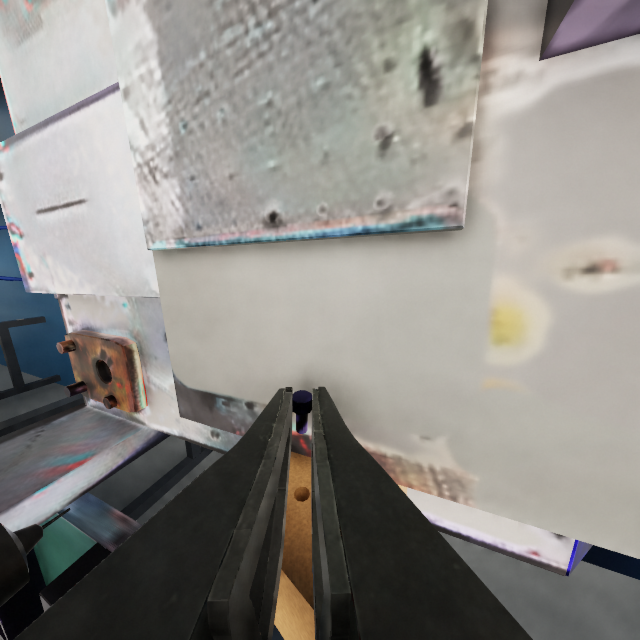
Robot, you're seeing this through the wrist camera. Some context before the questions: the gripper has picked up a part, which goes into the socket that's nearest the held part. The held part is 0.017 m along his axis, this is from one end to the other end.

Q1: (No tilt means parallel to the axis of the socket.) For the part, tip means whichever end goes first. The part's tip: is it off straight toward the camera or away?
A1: Away, by 5°.
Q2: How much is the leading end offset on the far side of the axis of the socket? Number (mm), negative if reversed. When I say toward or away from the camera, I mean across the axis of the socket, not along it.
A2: 3.7
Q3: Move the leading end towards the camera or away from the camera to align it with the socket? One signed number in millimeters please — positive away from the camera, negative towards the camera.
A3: -3.7
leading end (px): (301, 430)
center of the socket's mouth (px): (301, 493)
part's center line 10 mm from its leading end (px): (301, 410)
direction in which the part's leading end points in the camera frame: [-0.03, 0.95, 0.30]
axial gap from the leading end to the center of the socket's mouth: 28.4 mm
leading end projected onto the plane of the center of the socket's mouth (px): (302, 486)
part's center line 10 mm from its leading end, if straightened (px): (301, 409)
